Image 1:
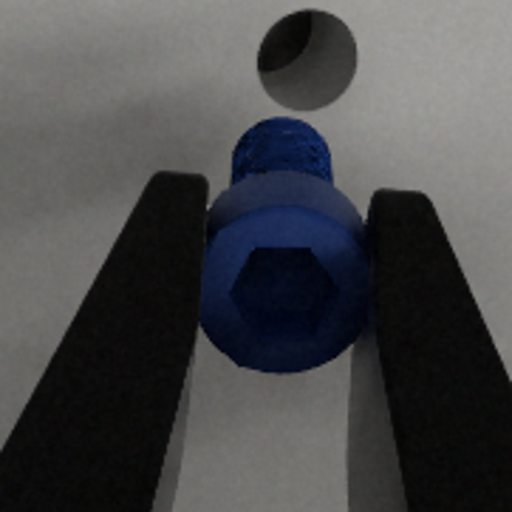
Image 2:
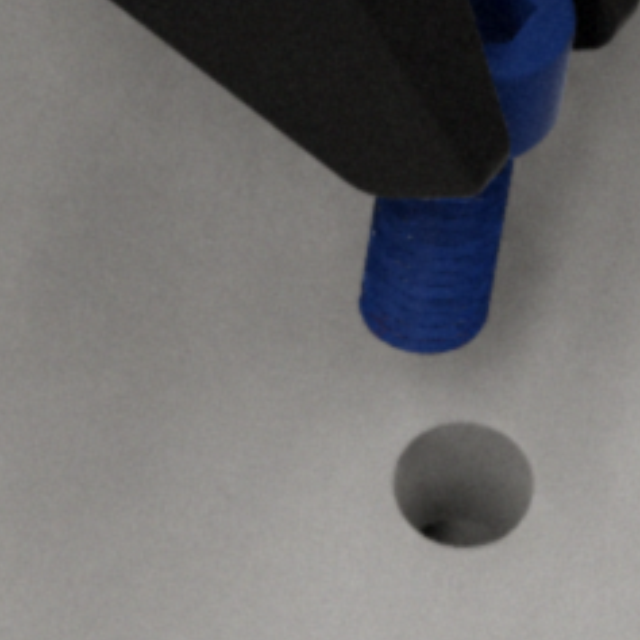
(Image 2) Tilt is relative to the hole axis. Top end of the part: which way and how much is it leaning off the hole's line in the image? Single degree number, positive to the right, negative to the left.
3.9°
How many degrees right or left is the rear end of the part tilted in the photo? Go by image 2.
3.9° right.
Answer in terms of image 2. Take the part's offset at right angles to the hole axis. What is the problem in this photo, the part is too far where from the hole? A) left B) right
A
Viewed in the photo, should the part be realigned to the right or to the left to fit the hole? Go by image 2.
Right
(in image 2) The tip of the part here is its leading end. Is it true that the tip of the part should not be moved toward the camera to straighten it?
Yes
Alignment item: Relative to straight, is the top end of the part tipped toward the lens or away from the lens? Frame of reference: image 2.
The top end is tipped 14.9° away from the lens.
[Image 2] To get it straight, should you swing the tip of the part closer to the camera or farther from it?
farther
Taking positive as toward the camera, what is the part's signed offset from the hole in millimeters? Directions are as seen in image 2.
-7.2 mm
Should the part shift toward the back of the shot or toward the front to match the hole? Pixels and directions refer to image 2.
Toward the front
